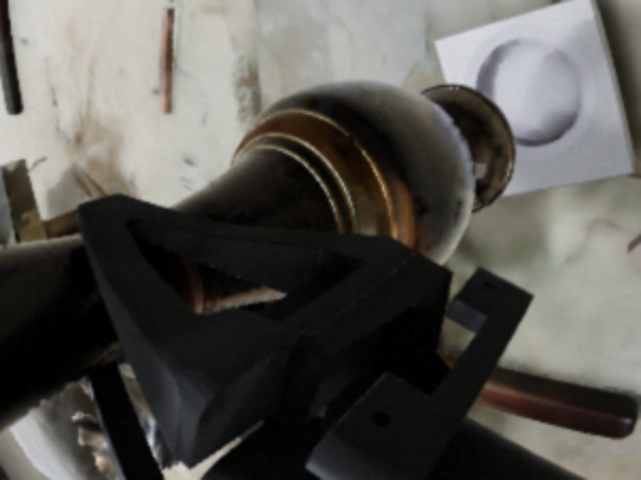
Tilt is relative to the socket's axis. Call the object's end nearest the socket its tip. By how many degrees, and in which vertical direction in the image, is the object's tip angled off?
5° down

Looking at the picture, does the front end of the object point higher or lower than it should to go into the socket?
lower

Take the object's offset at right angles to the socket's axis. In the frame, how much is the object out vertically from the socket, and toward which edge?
18.6 mm, toward the bottom edge

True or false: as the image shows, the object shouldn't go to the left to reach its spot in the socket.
True

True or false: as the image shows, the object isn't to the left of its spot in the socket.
False

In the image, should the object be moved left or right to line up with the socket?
Right

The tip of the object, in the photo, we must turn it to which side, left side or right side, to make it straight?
left
